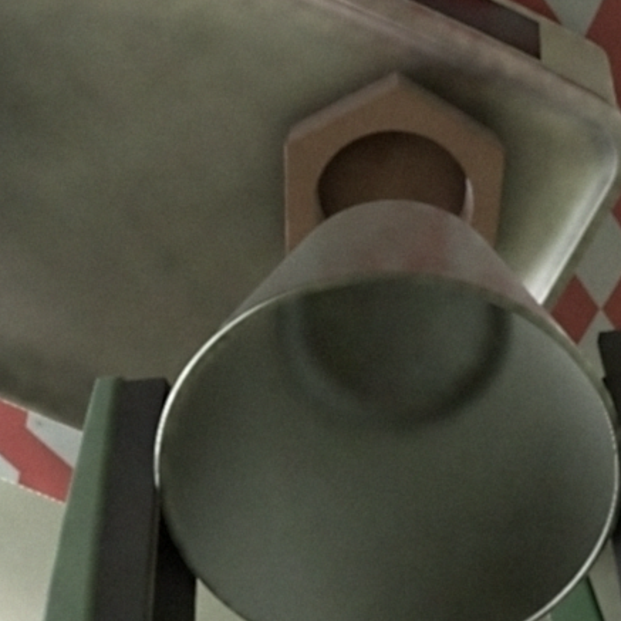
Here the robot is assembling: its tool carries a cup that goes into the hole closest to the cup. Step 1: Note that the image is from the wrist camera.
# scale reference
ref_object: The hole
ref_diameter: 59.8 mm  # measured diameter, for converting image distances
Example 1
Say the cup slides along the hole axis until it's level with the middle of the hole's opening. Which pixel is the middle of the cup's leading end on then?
(389, 164)
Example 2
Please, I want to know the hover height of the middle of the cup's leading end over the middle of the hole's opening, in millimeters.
112.3
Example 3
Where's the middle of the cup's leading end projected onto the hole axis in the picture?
(399, 375)
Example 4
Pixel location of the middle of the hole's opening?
(393, 207)
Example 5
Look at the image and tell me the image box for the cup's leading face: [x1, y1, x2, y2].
[277, 199, 511, 418]
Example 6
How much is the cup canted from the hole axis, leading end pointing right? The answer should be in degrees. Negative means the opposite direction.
+1
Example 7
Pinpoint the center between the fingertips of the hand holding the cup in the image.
(382, 344)
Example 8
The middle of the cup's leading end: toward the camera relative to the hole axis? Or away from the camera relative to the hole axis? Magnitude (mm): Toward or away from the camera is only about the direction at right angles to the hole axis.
16.8 mm toward
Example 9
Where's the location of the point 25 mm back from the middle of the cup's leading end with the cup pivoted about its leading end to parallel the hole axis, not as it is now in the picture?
(396, 375)
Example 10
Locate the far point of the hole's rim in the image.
(395, 279)
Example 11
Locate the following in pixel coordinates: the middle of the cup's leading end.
(394, 314)
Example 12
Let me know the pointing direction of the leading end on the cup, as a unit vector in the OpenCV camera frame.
[0.03, -0.34, 0.94]
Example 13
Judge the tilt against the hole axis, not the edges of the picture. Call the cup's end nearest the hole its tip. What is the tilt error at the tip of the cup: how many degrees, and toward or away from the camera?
9° away from the camera
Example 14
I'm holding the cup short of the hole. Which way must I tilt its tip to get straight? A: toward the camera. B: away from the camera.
A
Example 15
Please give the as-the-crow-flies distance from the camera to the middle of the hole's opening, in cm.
28.4 cm
